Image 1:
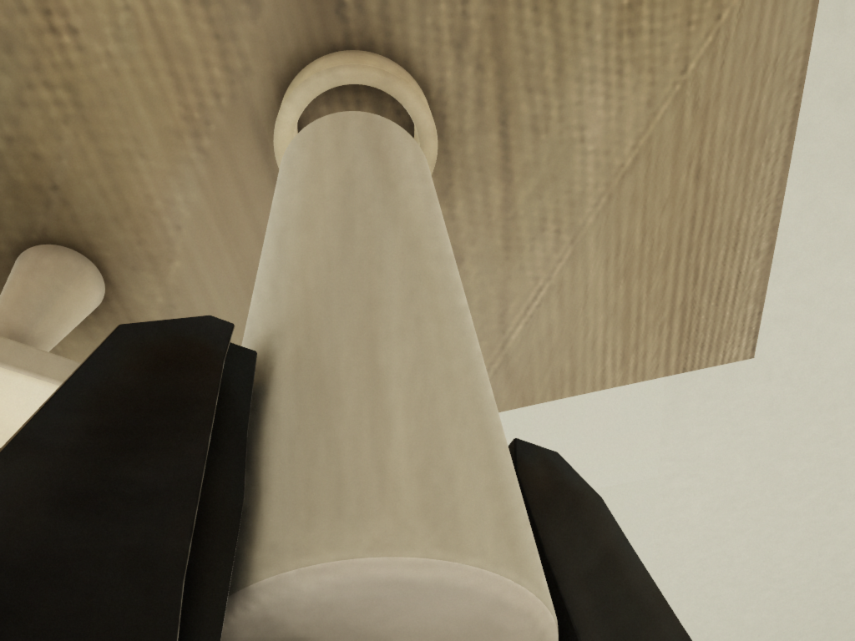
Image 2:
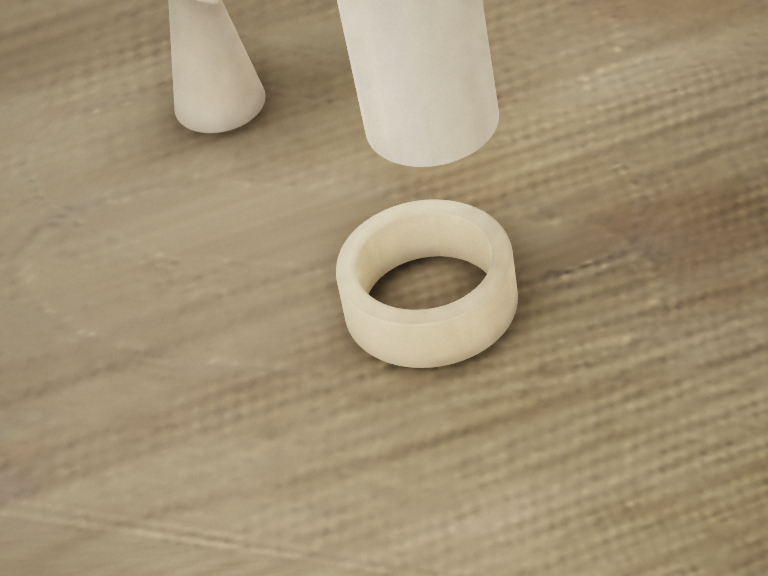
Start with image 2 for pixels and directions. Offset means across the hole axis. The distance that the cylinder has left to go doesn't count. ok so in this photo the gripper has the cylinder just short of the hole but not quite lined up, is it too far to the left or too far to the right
too far to the right
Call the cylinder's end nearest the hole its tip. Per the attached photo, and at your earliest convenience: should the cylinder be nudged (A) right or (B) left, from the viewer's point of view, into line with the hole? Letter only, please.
B
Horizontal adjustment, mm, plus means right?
-7.0 mm
